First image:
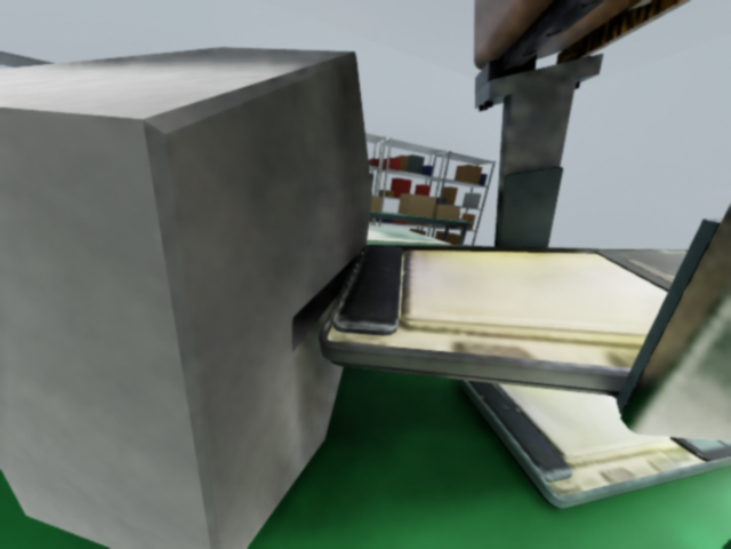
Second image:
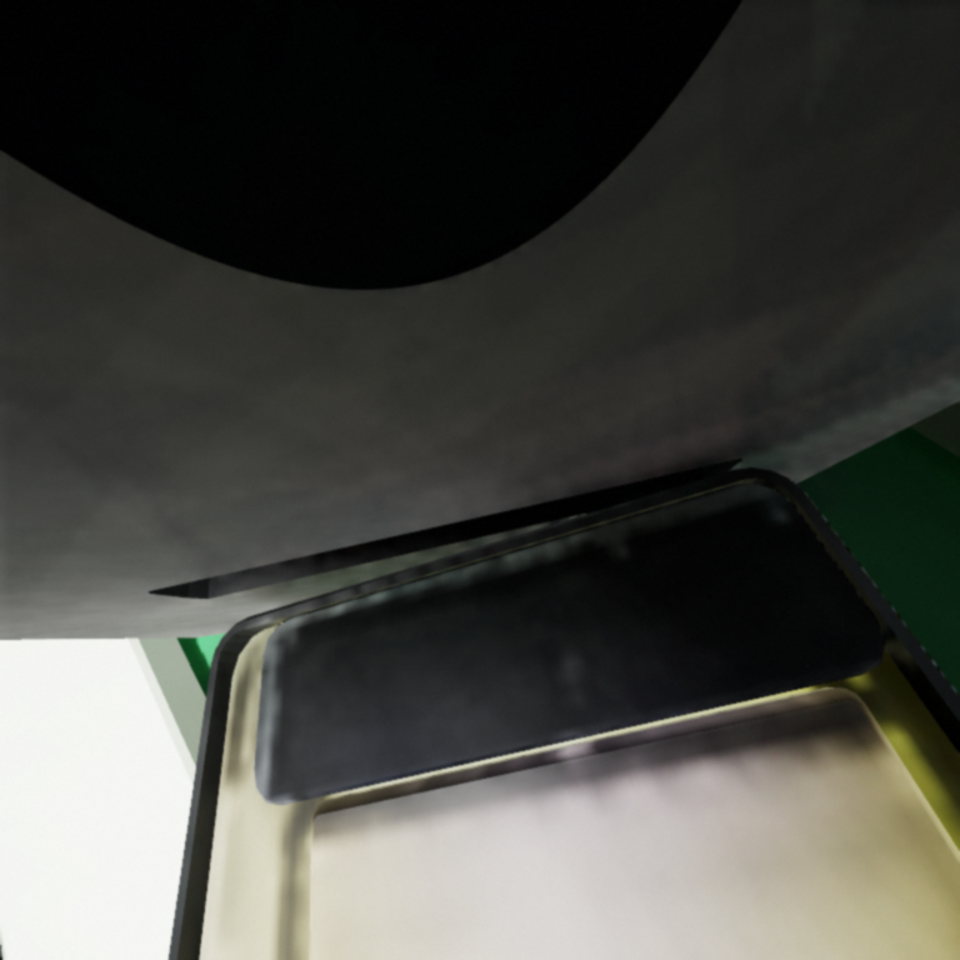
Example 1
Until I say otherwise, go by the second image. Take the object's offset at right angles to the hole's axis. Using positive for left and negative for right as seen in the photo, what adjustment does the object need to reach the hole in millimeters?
+2 mm

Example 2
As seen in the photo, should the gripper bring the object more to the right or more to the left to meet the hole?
It should bring it more to the left.

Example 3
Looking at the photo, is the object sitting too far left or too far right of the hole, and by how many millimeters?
Too far right, 2 mm

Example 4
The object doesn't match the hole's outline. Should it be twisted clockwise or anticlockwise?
clockwise

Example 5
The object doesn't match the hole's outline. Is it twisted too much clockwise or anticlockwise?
anticlockwise

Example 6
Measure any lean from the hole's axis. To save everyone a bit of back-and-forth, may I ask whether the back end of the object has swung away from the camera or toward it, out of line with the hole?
Toward

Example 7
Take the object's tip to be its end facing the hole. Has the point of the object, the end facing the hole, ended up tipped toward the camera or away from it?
Away from it

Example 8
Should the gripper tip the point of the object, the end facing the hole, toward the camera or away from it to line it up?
Toward the camera
